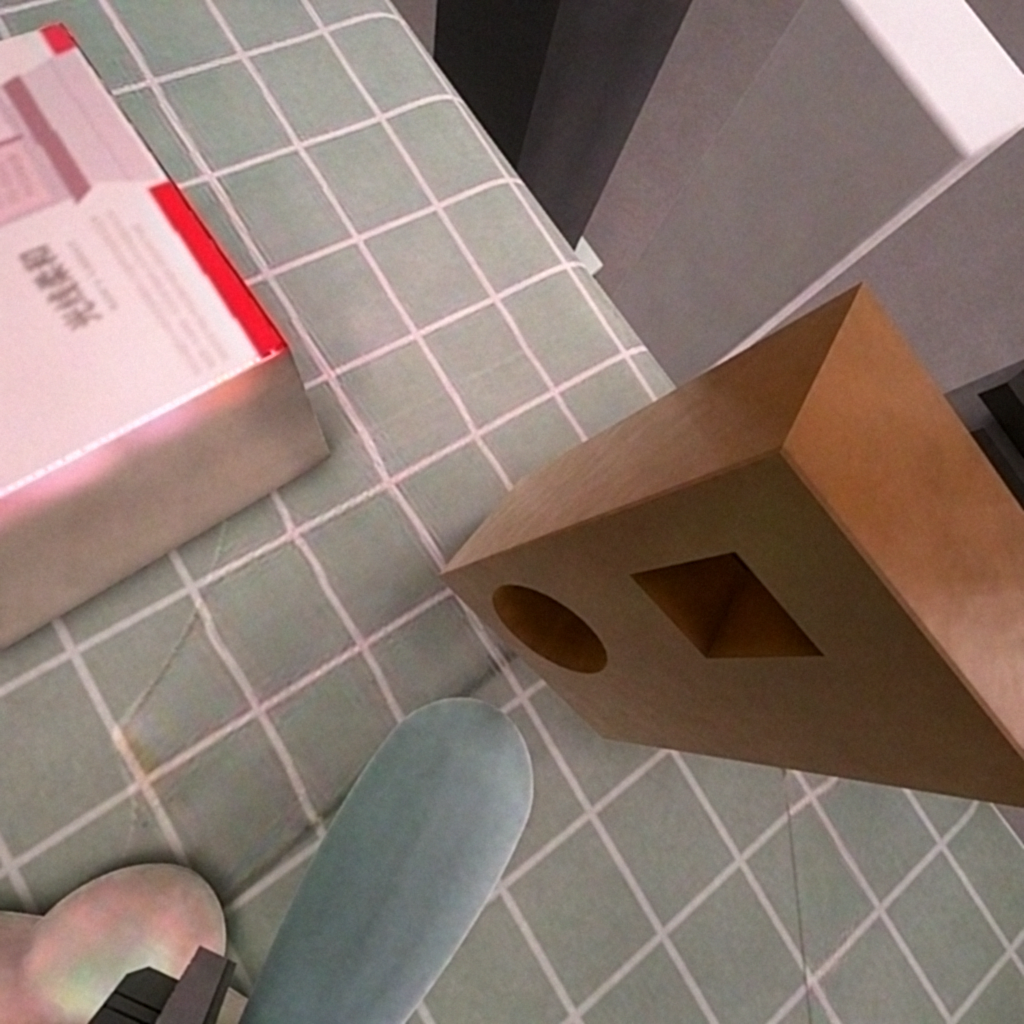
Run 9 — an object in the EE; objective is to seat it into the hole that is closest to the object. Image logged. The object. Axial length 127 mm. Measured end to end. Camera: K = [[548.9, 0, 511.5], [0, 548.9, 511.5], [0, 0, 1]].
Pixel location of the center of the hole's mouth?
[547, 630]
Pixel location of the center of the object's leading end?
[496, 709]
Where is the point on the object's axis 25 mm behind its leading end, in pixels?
[424, 831]
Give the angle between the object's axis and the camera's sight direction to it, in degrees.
76.9 deg
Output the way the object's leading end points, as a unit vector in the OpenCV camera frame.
[0.50, -0.70, 0.51]
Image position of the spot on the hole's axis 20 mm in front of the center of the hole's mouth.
[500, 701]
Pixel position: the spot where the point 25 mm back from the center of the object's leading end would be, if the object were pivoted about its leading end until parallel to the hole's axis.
[418, 826]
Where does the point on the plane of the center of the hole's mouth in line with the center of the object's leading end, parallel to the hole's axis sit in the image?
[554, 621]
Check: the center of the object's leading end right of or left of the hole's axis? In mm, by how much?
0 mm
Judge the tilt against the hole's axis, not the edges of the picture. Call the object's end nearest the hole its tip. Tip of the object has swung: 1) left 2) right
1
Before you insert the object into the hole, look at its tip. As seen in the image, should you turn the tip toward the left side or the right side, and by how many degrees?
The right side, 3.1 degrees
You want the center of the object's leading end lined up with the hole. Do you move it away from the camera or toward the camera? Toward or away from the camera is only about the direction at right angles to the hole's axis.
Away
